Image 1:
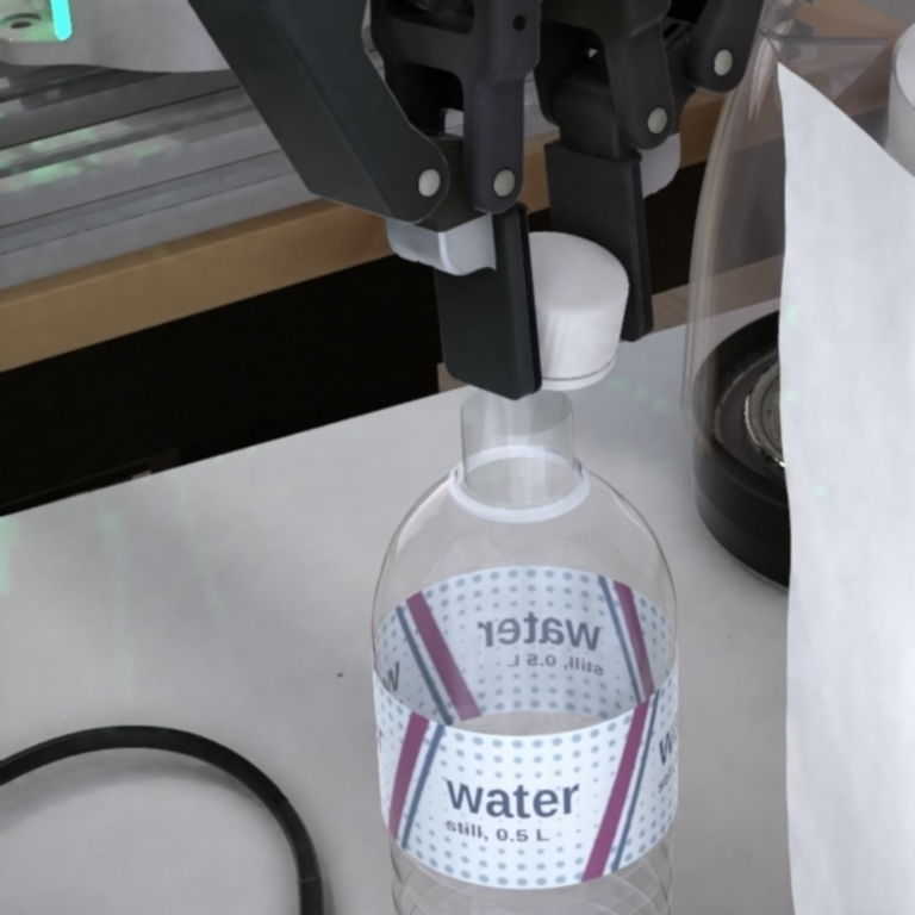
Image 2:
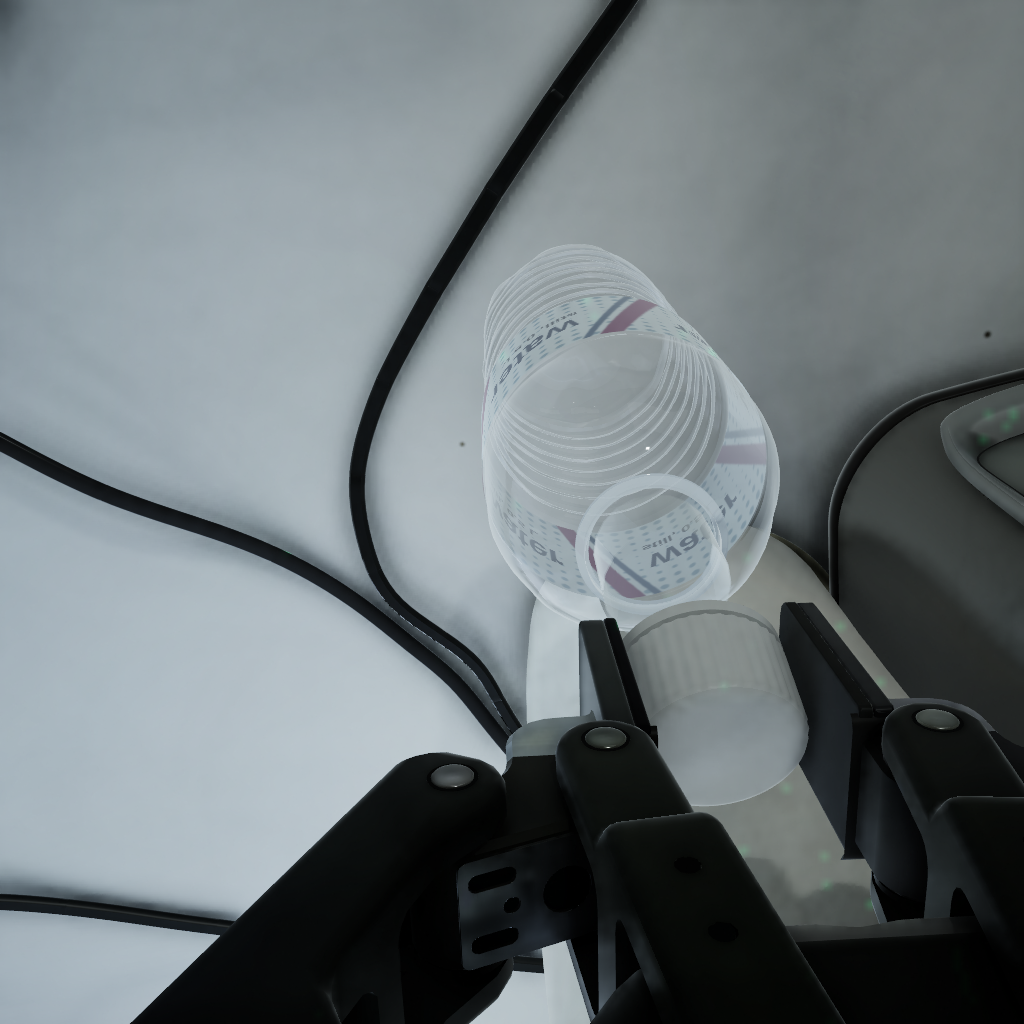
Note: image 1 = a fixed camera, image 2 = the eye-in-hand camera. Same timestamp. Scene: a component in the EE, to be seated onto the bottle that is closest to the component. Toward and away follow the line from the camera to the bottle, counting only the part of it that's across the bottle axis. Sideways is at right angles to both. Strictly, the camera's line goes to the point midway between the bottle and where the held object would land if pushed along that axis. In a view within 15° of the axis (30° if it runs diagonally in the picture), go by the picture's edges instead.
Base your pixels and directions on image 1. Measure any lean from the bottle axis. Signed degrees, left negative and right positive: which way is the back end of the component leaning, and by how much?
+10°
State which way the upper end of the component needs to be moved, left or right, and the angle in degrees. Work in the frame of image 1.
Left, 10 degrees
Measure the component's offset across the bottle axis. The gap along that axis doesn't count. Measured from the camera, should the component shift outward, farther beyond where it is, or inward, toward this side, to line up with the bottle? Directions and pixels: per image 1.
Outward
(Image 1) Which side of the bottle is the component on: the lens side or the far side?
the lens side
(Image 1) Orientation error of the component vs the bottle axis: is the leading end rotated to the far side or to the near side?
Far side
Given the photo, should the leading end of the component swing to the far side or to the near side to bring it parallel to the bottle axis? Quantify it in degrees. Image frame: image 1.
10° to the near side
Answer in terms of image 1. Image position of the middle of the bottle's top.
(515, 407)
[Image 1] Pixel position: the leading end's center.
(545, 346)
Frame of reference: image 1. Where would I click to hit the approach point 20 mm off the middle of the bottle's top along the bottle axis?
(513, 317)
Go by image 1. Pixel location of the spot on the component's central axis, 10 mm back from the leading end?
(553, 304)
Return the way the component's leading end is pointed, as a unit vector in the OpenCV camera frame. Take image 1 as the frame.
[-0.13, 0.76, 0.63]
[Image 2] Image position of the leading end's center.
(696, 664)
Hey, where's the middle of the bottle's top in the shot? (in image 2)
(666, 587)
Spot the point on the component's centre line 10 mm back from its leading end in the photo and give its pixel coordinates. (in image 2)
(708, 710)
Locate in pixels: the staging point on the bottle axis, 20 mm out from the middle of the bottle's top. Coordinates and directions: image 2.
(687, 646)
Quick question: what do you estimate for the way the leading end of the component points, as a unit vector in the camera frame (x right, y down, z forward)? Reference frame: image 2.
[-0.05, -0.59, 0.80]
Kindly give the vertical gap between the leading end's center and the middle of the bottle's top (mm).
15.1
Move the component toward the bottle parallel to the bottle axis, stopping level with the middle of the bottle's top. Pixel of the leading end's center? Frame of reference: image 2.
(679, 619)
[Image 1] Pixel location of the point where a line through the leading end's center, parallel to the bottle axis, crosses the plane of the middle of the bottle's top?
(547, 413)
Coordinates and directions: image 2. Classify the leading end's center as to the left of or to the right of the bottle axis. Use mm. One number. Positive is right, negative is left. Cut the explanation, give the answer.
0.3
